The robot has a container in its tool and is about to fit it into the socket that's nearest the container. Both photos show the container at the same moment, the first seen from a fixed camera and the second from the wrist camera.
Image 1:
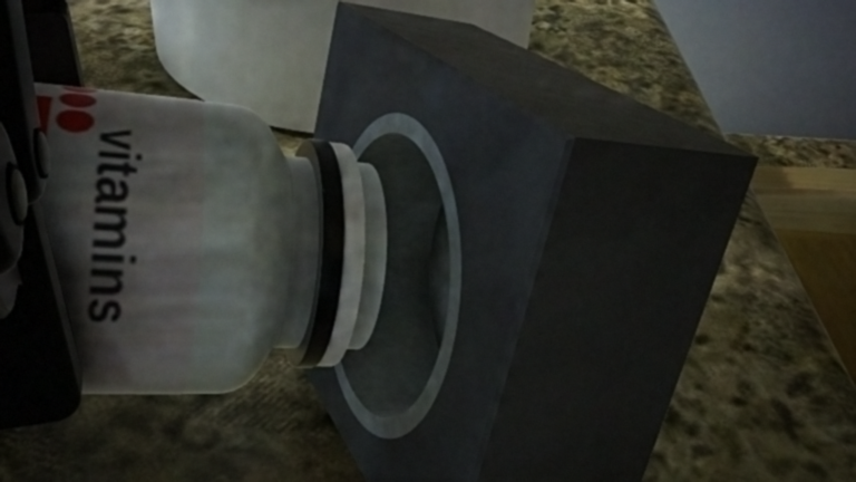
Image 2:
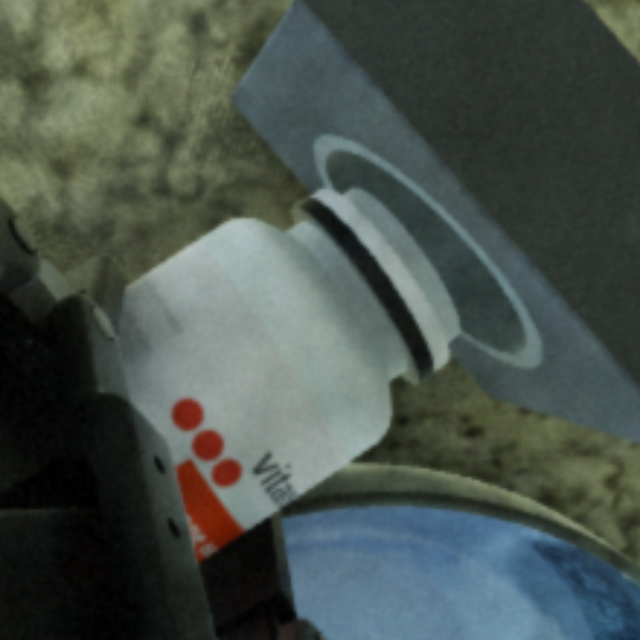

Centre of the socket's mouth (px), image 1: [382, 274]
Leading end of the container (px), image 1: [359, 255]
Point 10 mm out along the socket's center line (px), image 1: [331, 273]
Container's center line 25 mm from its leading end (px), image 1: [220, 248]
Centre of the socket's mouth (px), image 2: [419, 252]
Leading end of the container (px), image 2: [402, 262]
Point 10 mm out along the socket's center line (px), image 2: [381, 286]
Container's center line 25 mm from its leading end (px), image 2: [293, 334]
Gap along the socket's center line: 5 mm
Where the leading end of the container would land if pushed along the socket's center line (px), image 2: [419, 246]
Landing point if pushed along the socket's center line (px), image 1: [382, 256]
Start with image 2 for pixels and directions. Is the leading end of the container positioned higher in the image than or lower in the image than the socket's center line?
Higher
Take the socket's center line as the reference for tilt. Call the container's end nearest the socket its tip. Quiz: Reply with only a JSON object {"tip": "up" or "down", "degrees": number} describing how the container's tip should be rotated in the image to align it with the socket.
{"tip": "up", "degrees": 8}
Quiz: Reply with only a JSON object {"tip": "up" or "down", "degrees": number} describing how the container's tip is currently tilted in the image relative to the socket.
{"tip": "down", "degrees": 8}
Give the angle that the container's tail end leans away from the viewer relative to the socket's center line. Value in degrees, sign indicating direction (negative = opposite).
1
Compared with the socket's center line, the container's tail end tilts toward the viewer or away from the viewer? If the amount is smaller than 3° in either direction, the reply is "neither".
neither
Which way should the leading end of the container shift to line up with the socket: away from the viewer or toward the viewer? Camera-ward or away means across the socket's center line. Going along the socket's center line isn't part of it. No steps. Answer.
Away
